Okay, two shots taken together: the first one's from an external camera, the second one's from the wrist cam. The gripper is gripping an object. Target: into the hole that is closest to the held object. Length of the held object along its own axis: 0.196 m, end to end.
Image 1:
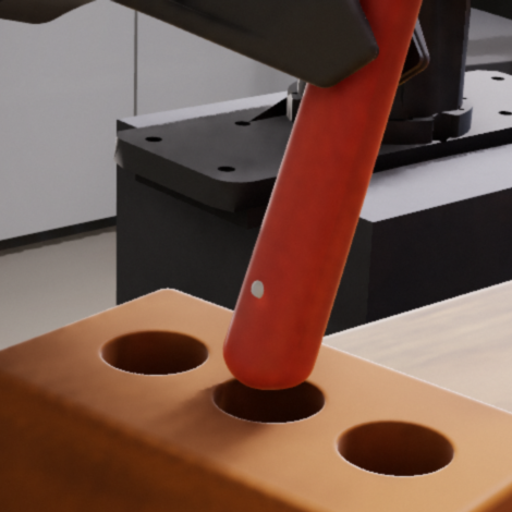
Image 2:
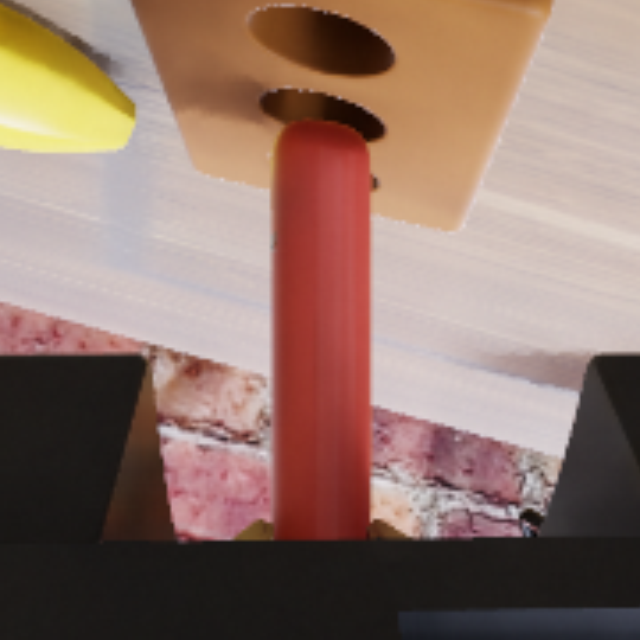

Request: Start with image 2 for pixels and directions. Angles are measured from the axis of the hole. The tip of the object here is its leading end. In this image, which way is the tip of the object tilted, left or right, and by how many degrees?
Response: Left, 10.1 degrees
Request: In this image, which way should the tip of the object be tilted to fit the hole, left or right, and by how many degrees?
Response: Right, 10.1 degrees
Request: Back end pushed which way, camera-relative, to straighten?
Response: Toward the camera.
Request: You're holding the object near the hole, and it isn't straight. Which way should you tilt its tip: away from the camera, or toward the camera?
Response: away
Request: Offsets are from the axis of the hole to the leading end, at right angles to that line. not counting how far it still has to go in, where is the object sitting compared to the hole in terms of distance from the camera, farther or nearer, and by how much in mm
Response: nearer, 2.4 mm
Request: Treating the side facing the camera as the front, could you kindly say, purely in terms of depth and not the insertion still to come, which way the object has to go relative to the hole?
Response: Toward the back
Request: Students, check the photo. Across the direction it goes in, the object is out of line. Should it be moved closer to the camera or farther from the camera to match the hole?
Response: Farther
